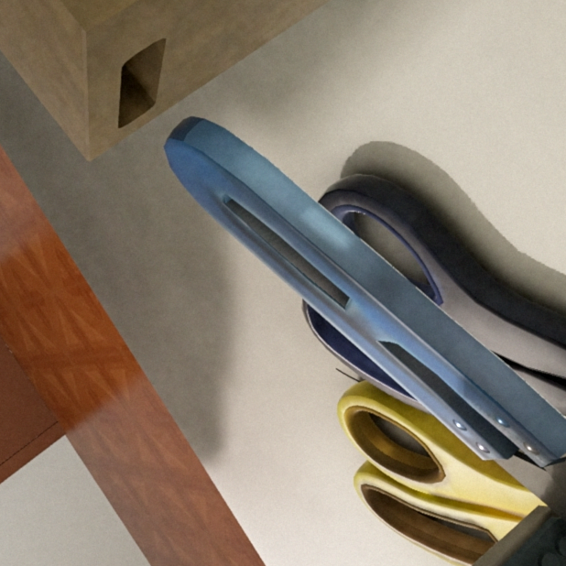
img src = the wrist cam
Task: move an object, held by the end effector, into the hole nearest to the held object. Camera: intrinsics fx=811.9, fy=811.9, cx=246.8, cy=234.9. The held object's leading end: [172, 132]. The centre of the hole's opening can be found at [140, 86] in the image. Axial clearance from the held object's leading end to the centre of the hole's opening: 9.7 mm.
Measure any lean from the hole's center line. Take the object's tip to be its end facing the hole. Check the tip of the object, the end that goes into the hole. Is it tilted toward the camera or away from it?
Toward the camera
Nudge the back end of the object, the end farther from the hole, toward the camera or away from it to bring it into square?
Toward the camera
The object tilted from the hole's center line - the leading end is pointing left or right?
left
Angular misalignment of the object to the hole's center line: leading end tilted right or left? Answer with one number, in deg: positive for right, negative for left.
-10
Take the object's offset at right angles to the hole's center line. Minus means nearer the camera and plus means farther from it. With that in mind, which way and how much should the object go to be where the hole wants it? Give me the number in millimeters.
+4 mm
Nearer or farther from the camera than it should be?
nearer
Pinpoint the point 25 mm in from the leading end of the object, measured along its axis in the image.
[299, 244]
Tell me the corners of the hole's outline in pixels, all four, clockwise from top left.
[121, 62], [167, 34], [155, 106], [117, 131]
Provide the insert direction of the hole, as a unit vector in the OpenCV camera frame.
[-0.62, -0.78, 0.09]
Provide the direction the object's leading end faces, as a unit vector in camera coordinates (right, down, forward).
[-0.75, -0.66, 0.05]
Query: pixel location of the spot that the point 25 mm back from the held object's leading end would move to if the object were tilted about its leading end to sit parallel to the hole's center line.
[278, 264]
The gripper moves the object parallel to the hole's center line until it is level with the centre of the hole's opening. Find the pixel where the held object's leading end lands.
[132, 82]
